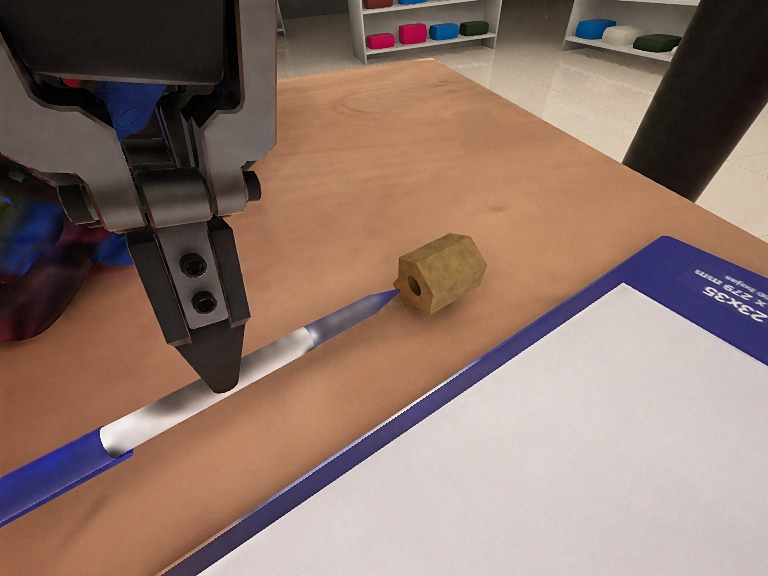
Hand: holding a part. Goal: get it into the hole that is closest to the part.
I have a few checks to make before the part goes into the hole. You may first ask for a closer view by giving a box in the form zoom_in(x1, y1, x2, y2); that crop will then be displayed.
zoom_in(330, 250, 440, 360)
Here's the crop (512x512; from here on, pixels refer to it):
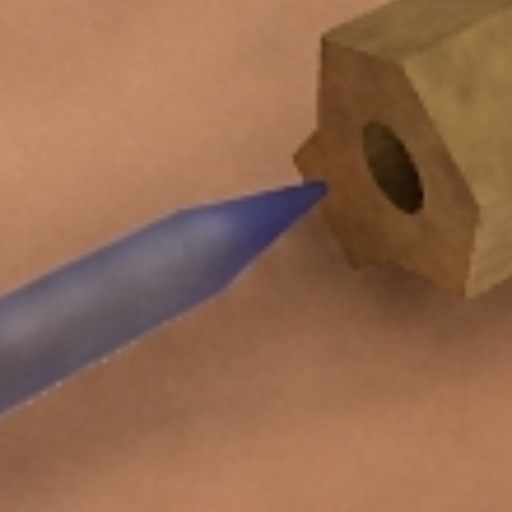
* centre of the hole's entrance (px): (391,167)
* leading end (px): (324,186)
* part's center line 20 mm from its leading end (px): (162,271)
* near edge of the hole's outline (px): (411,157)
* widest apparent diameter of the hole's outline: 104 px
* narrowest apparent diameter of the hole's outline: 43 px
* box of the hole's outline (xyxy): [360, 119, 423, 214]
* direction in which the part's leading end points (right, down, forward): [0.79, -0.40, 0.46]
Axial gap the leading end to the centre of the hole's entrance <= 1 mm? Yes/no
no
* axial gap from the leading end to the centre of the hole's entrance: 5.7 mm
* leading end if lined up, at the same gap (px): (344,192)
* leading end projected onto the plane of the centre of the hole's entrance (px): (370,162)
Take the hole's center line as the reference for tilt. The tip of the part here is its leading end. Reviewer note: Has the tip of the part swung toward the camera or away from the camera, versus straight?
The tip has swung 8° away from the camera.
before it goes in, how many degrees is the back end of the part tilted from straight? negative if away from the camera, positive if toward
+8°
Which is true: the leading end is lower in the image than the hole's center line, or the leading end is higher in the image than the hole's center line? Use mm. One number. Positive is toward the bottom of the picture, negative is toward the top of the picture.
-1.5
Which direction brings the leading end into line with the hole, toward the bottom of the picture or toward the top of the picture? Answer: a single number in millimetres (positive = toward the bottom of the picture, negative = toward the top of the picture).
1.5
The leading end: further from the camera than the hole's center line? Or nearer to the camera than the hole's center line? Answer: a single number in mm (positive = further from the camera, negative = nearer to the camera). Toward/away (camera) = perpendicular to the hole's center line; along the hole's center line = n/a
4.0
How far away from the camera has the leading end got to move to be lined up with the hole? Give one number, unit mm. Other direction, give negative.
-4.0
